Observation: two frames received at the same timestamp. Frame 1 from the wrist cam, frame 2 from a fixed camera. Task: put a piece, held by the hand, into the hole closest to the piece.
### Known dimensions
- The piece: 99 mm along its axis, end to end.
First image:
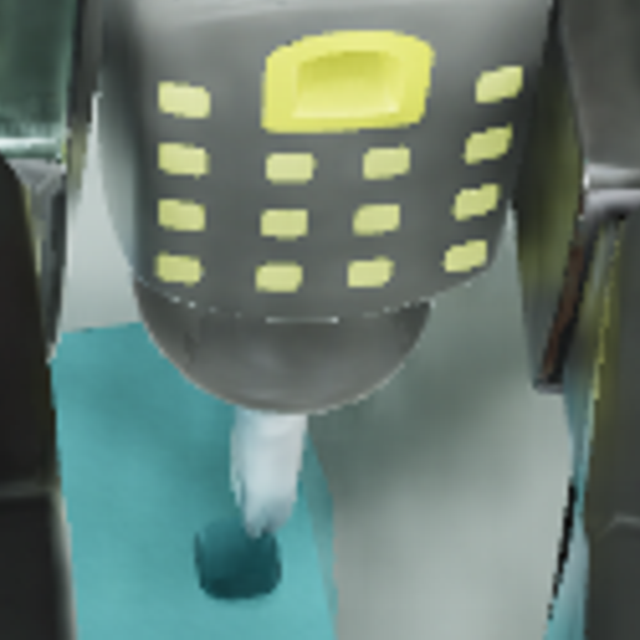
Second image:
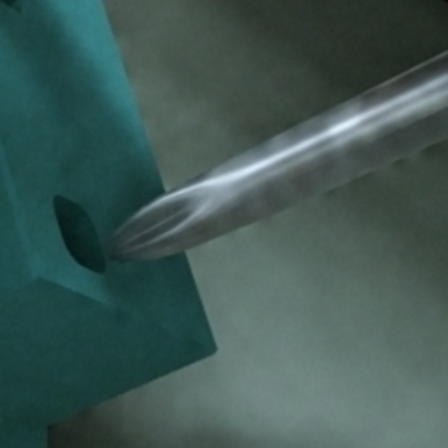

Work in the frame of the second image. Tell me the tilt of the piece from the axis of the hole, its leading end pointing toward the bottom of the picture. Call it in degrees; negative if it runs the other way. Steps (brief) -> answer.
Leading end at (113, 251)
20 mm back along its center line: (323, 151)
If it were straight, that would be at (322, 143)
The difference has a component of 7.9 px toward the bottom of the picture
At about 11.94 px/mm, that's 7.9 / 11.94 = 0.7 mm
Its rear end leans asin(0.7 / 20) = 2° that way, so its leading end points toward the top of the picture
Final answer: -2
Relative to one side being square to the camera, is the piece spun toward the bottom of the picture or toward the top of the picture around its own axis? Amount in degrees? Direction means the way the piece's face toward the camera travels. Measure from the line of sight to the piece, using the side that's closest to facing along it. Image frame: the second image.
19° up
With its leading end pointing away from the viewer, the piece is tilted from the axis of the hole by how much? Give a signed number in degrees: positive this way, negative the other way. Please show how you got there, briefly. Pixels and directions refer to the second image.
If it were straight, the piece would be seen about 70° from end-on
It's seen about 67° from end-on
Its rear end leans 70 - 67 = 3° toward the viewer, so its leading end points away from the viewer
Final answer: 3
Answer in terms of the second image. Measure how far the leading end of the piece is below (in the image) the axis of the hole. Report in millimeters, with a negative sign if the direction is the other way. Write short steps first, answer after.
Leading end at (113, 251), hole at (79, 234)
Gap along the axis ≈ 1.9 mm
Pushed straight in, it lands at (95, 260)
Its miss has a component of 31.1 px toward the bottom of the picture
Scale that way ≈ 10.51 px/mm
Offset = 31.1 / 10.51 = 3.0 mm
Final answer: 3.0
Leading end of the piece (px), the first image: (260, 525)
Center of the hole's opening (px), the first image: (237, 558)
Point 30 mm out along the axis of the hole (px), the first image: (230, 381)
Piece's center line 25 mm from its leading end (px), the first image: (272, 382)
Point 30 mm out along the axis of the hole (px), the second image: (405, 58)
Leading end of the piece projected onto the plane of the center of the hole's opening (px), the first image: (260, 535)
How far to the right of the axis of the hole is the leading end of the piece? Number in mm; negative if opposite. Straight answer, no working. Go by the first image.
2.1
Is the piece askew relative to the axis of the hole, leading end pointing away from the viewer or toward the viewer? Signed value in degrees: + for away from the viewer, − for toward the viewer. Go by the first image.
1
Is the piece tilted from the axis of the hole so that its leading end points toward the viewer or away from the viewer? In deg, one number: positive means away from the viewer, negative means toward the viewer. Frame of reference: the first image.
1
